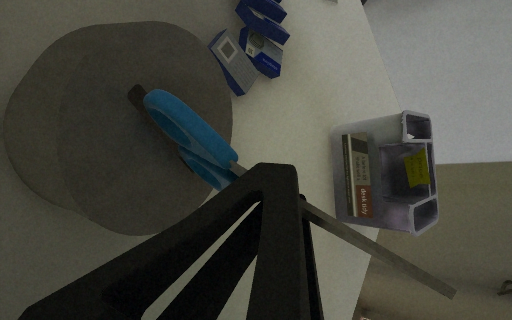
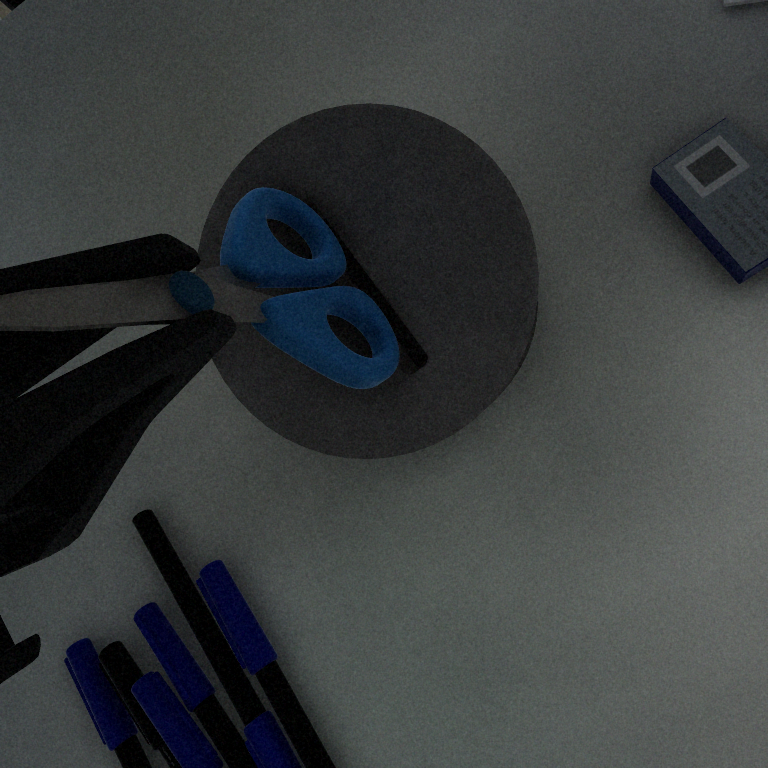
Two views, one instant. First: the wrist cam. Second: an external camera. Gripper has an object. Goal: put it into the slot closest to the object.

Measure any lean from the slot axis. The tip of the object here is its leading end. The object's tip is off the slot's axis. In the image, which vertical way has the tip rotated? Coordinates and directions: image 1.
Up
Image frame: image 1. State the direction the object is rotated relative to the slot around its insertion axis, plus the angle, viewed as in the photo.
clockwise, 4°
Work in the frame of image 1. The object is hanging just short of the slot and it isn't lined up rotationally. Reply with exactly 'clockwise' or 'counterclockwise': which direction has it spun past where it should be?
clockwise
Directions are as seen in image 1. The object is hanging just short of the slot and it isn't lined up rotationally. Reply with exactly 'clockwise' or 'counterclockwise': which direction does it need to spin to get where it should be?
counterclockwise
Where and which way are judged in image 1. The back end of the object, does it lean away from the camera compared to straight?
No
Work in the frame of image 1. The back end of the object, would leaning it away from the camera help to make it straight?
Yes
